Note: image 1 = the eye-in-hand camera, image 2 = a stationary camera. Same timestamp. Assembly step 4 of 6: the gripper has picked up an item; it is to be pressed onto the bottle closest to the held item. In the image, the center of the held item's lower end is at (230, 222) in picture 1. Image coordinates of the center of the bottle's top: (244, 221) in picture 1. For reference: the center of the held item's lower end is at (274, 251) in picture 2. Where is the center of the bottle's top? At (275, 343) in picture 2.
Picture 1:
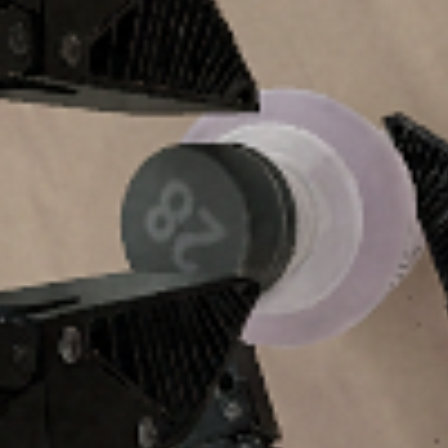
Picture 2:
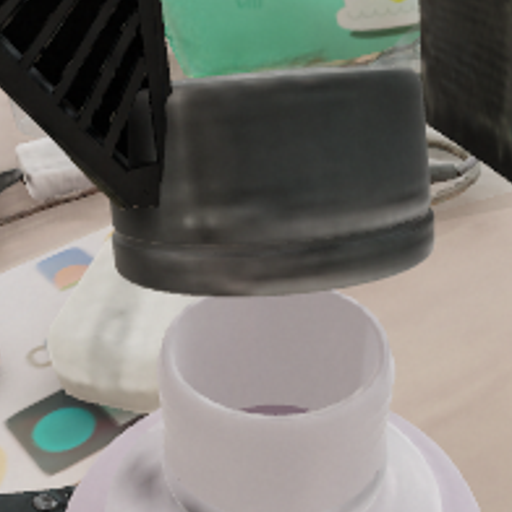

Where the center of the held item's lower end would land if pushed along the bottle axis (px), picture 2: (274, 339)
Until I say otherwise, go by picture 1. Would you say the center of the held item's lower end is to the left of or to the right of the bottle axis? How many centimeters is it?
0.1 cm left
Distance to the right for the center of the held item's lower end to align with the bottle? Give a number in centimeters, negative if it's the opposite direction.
0.1
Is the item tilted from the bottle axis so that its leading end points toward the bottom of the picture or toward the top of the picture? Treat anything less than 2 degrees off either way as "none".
none
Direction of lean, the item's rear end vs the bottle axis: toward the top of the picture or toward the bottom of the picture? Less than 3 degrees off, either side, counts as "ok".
ok
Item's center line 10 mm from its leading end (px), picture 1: (202, 224)
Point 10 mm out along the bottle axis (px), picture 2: (275, 263)
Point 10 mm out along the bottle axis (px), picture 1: (234, 222)
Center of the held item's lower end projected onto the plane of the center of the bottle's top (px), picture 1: (242, 221)
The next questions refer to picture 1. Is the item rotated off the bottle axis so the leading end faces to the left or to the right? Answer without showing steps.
Right
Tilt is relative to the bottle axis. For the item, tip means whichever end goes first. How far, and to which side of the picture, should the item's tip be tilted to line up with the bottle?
19° to the left
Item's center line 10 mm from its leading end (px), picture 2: (265, 149)
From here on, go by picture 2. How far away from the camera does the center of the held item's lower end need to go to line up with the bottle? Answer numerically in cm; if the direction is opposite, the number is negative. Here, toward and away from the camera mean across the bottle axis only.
-0.1
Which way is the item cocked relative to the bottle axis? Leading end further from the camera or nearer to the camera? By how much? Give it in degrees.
19 degrees nearer
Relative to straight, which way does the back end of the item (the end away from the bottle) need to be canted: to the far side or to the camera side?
Camera side
